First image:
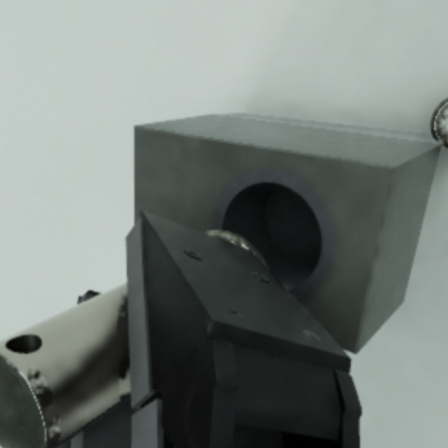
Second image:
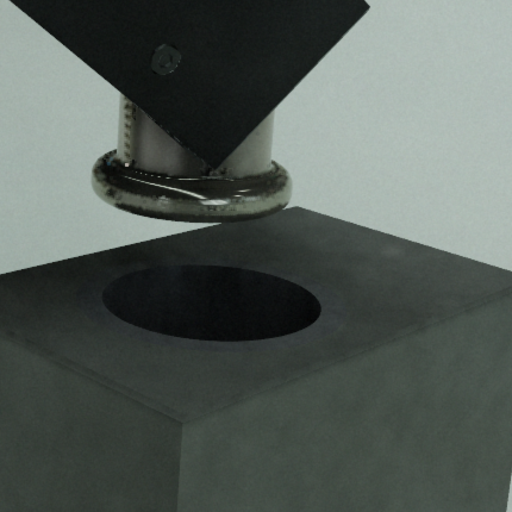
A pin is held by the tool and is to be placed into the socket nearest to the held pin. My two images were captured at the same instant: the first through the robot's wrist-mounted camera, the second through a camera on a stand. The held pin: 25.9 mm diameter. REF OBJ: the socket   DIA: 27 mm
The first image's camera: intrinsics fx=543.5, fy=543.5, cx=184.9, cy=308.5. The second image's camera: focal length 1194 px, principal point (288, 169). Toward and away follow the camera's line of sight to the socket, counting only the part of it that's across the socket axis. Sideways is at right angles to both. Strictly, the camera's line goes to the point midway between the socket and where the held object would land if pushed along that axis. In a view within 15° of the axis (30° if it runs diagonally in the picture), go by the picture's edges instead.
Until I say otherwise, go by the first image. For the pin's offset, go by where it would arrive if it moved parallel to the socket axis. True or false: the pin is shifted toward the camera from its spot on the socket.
False

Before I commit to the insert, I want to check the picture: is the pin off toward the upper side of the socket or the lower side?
It's off toward the lower side in the picture.

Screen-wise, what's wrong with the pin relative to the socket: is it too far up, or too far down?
It's too far down on the screen.
